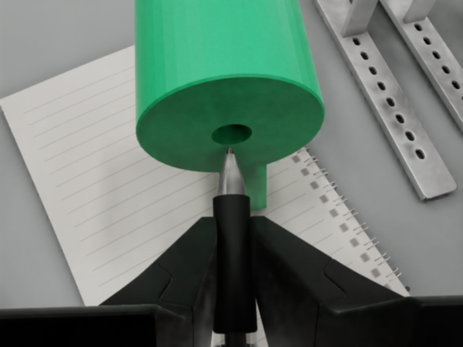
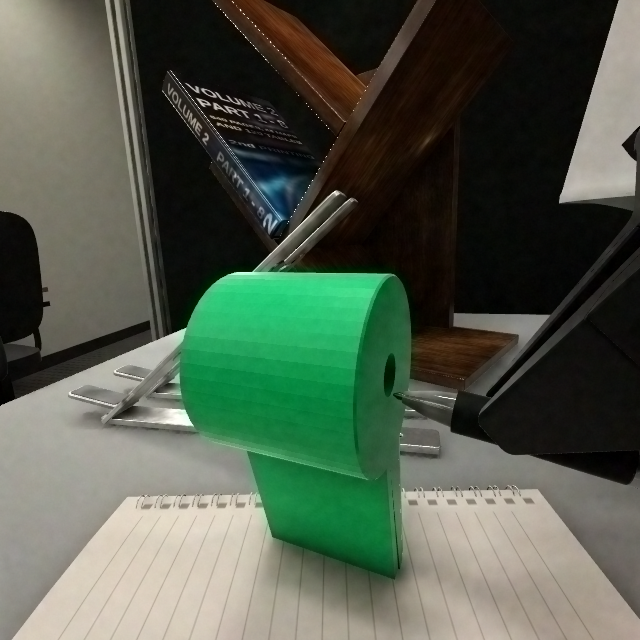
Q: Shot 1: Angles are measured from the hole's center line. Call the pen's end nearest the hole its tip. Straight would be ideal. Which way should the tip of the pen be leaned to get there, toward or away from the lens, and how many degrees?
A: Away from the lens, 5°

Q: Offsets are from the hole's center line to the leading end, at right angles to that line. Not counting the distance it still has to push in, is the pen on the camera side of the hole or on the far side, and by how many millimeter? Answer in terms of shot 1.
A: On the far side, 5.3 mm.

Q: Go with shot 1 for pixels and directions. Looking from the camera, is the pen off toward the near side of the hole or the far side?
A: Far side

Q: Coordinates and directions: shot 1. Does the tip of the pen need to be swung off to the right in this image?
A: No.

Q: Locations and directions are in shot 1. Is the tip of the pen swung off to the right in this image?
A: Yes.

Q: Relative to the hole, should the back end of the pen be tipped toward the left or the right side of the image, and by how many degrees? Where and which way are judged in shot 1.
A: Toward the right side, 5 degrees

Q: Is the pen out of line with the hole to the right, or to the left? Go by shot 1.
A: left

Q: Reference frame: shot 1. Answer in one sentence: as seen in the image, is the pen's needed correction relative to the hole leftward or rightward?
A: Its needed correction is rightward.
